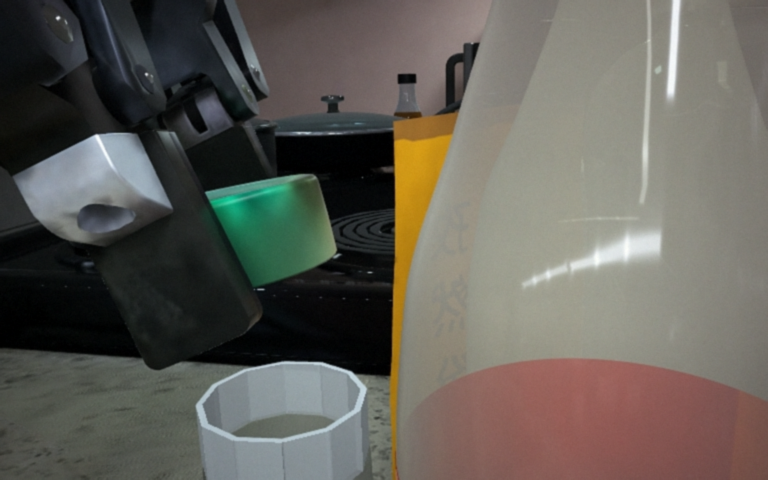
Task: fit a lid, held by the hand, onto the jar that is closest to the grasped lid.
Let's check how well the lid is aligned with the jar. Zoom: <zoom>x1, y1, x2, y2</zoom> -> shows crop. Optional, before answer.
<zoom>0, 60, 420, 480</zoom>
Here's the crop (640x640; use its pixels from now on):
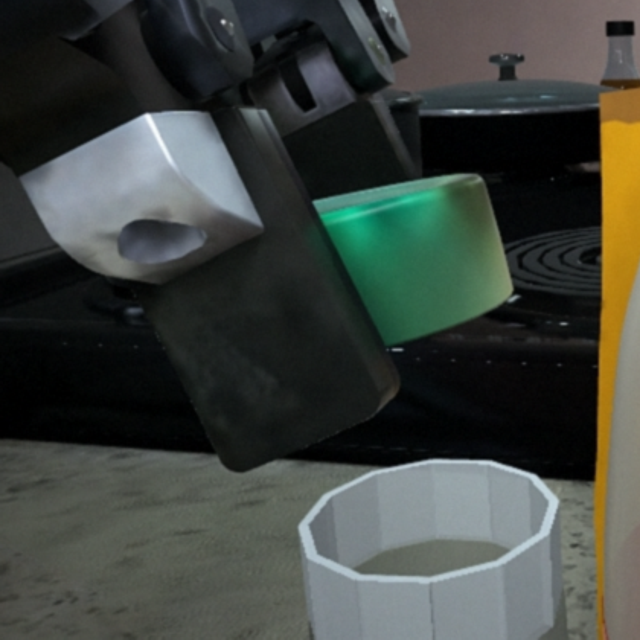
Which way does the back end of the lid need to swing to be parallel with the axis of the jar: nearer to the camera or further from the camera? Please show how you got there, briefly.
If it were straight, the lid would be seen about 74° from end-on
It's seen about 81° from end-on
Its back end leans 81 - 74 = 7° further from the camera, so its lower end points nearer to the camera
So: Nearer
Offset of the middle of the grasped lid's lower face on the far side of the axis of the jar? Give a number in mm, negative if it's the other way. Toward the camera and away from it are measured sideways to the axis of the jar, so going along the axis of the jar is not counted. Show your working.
Lower end at (366, 326), jar at (431, 513)
Gap along the axis ≈ 27.2 mm
Pushed straight on, it lands at (382, 504)
Its miss has a component of 15.1 px further from the camera
Scale that way ≈ 3.18 px/mm
Offset = 15.1 / 3.18 = 4.7 mm
So: +4.7
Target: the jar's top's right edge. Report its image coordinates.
(556, 496)
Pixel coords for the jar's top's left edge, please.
(298, 530)
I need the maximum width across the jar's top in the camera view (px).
261 px
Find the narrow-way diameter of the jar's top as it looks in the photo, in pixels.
120 px
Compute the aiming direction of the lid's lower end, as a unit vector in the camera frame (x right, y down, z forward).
[0.22, 0.96, 0.16]
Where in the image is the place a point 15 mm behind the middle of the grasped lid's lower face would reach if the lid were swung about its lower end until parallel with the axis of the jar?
(357, 220)
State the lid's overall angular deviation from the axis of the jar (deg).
12°
